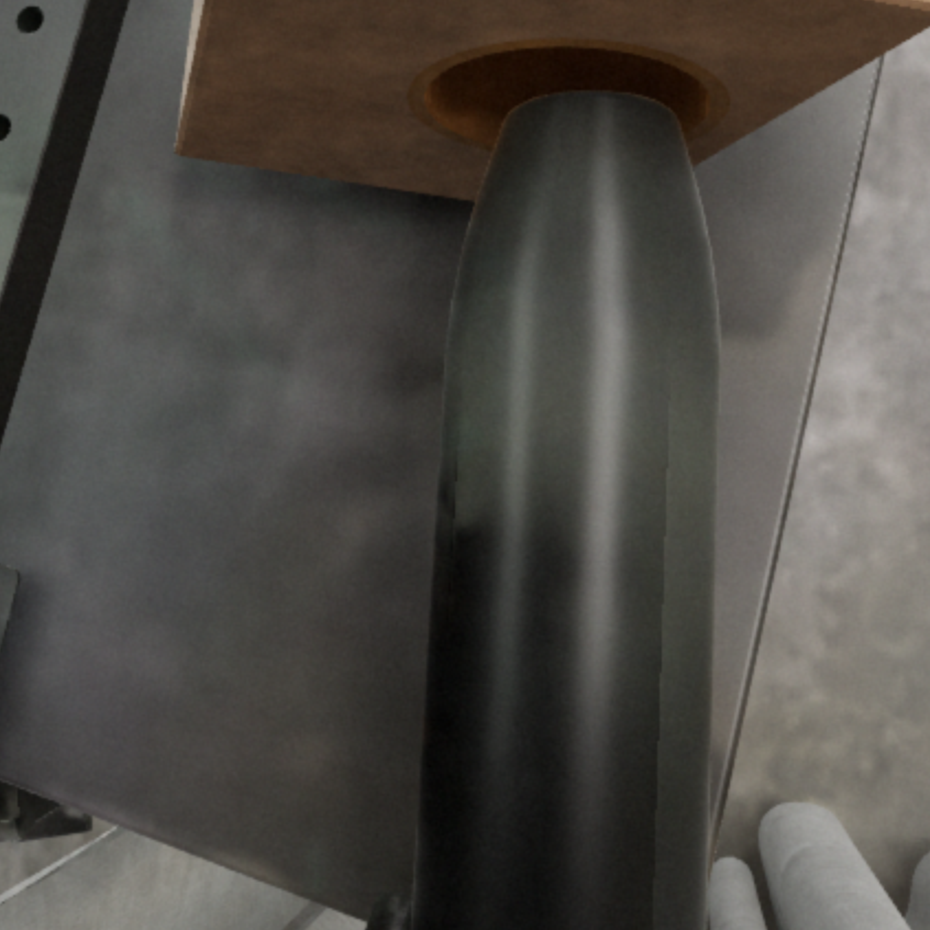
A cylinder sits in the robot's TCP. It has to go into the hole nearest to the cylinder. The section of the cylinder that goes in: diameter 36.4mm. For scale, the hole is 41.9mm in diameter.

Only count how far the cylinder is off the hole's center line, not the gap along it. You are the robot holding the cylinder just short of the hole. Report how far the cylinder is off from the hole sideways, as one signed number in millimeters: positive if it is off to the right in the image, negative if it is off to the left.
+3.9 mm

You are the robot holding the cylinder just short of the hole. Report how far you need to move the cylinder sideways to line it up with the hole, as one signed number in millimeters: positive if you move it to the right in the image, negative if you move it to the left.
-3.9 mm

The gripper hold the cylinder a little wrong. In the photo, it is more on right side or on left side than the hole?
Right side

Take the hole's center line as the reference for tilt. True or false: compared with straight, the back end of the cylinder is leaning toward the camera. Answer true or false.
false

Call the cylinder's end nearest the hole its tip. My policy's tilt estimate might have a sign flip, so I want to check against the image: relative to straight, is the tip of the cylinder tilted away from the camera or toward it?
The tip is tilted toward the camera.
